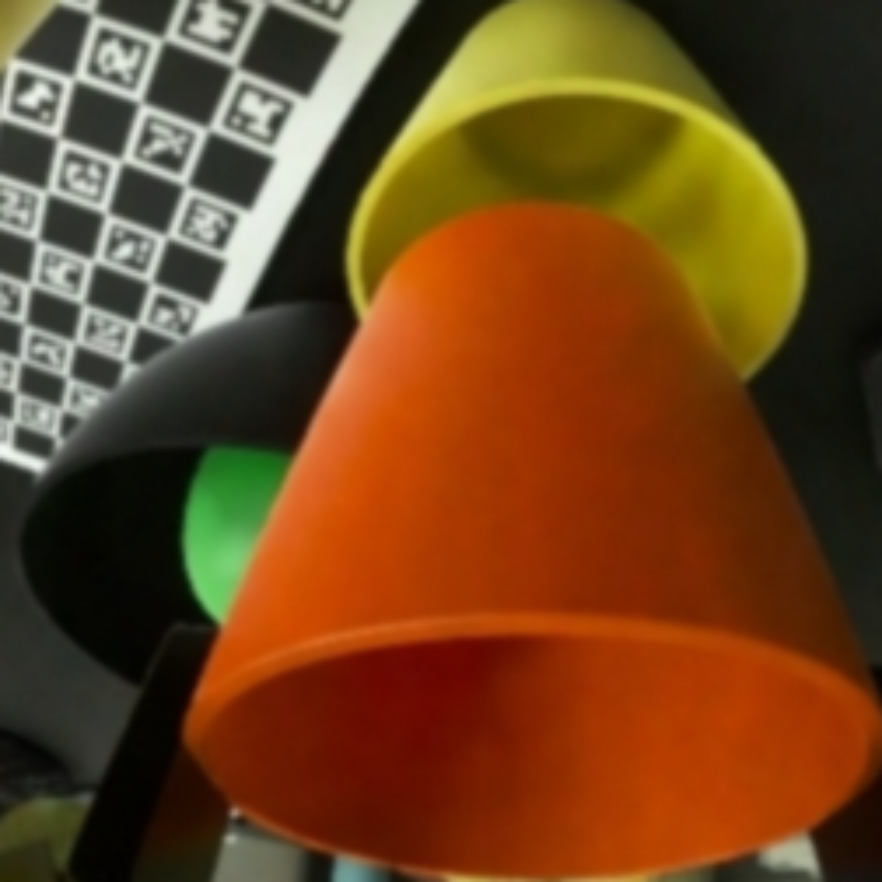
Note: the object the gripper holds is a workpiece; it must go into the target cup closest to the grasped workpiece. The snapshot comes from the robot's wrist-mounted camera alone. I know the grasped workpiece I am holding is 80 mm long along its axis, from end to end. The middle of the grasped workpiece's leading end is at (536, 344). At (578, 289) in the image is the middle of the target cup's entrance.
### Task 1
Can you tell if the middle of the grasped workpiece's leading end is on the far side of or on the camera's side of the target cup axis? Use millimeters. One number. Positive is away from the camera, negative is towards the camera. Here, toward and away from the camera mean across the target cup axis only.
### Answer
9
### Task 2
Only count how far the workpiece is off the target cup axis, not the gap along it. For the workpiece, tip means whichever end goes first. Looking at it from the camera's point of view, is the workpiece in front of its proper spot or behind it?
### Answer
behind
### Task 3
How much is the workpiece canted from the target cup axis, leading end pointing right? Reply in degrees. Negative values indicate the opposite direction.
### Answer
-1
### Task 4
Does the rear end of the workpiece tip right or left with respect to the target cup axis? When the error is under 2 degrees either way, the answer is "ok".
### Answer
ok
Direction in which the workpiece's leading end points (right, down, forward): [0.03, -0.82, 0.57]
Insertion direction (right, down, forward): [0.05, -0.87, 0.49]
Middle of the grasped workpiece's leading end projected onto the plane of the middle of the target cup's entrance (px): (537, 328)
